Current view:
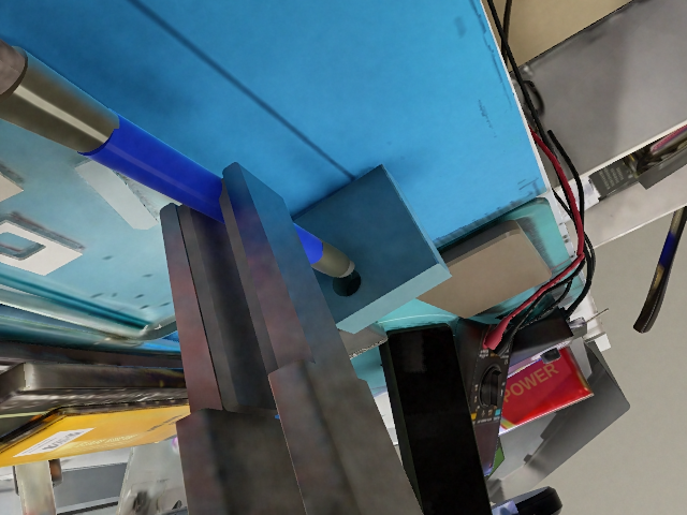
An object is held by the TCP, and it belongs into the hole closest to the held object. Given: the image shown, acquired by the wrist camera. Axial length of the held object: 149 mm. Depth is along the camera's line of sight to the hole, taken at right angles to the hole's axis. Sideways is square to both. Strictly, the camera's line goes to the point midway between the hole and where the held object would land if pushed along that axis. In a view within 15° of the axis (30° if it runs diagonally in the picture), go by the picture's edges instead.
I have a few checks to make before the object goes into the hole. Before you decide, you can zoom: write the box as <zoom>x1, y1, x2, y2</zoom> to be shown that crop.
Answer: <zoom>280, 220, 390, 330</zoom>
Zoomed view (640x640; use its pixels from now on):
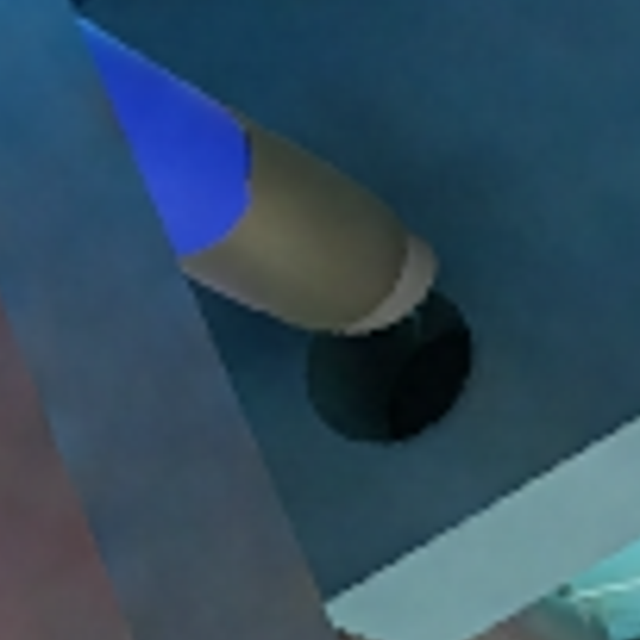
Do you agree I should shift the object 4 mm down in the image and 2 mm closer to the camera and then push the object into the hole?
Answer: Yes. It's already straight, so go ahead.
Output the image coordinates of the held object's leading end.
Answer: (371, 280)
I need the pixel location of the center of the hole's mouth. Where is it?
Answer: (388, 362)
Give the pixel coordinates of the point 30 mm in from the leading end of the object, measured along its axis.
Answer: (155, 162)
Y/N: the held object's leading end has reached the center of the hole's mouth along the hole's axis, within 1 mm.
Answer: No
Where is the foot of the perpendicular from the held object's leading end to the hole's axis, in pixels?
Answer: (367, 351)
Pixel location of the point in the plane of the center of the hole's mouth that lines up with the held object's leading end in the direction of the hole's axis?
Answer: (392, 292)
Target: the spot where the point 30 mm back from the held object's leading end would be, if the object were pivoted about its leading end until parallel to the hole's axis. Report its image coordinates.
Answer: (150, 153)
